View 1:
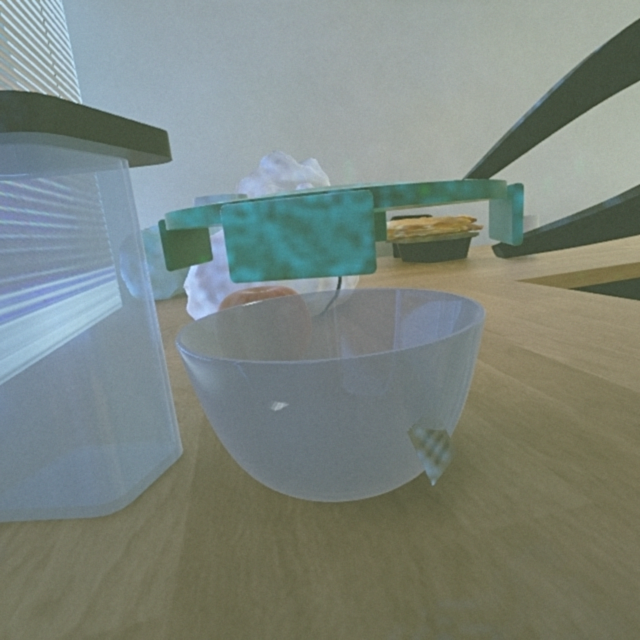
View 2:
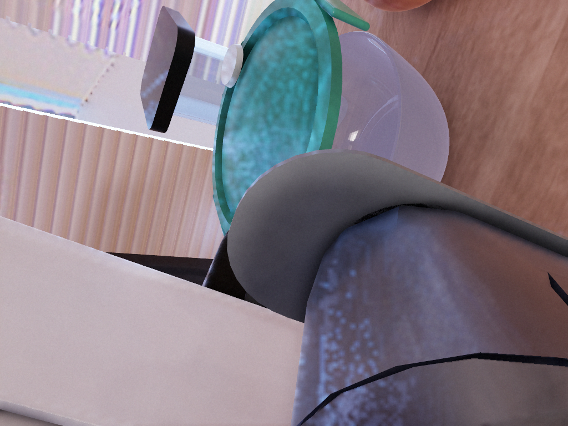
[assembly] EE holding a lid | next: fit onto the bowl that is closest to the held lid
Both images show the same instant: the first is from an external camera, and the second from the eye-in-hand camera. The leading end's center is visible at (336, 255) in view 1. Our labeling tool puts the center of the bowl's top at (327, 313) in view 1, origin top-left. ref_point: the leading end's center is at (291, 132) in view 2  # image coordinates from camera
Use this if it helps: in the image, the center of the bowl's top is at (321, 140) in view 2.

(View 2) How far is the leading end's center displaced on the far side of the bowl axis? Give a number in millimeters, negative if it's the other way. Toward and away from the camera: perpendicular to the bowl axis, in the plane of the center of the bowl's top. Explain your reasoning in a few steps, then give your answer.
View 2: leading end at (291, 132), bowl at (321, 140)
View 1: leading end at (336, 255), bowl at (327, 313)
Let g be the gap along the axis, d the offset away from view 2's camera, and s the offset downward in view 2
s ≈ 0.3 mm
In view 2 it looks 18.8 mm out along the axis: 0.84 g + 0.55 d = 18.8
In view 1 it looks 6.4 mm across the axis (right is positive): -0.97 d + 0.26 s = 6.4
Solving: g = 26.6 mm, d = -6.5 mm
So: -6.5
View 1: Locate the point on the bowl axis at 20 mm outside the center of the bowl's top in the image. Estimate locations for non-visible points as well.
(324, 271)
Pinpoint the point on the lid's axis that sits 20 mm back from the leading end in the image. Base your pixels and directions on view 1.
(332, 210)
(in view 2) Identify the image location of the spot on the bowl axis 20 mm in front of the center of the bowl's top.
(295, 133)
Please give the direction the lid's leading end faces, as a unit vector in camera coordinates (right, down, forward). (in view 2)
[0.86, 0.11, 0.50]
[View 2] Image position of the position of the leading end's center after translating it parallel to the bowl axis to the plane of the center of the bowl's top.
(326, 142)
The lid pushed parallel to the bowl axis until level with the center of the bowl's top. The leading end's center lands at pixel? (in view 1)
(341, 311)
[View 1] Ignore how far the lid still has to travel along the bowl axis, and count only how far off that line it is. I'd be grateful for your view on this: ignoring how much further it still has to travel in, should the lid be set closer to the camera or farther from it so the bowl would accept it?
closer
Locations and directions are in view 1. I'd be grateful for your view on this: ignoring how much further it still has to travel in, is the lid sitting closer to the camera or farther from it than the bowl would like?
farther
